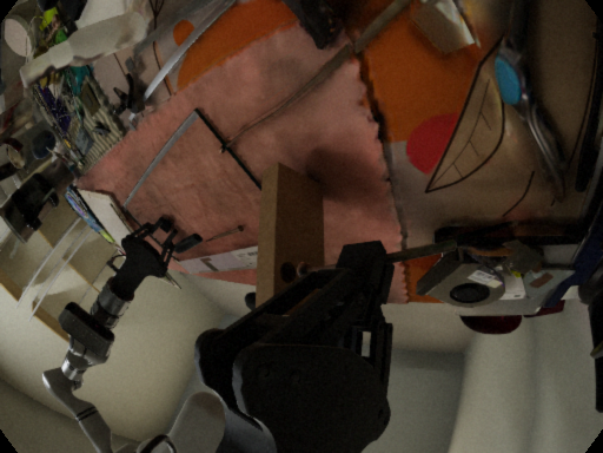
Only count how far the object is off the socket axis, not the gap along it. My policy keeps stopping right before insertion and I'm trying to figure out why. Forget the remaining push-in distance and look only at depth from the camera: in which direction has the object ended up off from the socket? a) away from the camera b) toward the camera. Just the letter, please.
b

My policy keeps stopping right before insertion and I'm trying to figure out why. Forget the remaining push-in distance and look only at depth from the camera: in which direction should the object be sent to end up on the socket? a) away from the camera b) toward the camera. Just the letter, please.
a

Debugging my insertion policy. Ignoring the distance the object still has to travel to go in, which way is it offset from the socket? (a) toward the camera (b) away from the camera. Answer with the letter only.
a

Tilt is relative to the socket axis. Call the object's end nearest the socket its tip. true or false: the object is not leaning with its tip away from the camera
true

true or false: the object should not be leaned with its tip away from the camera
false
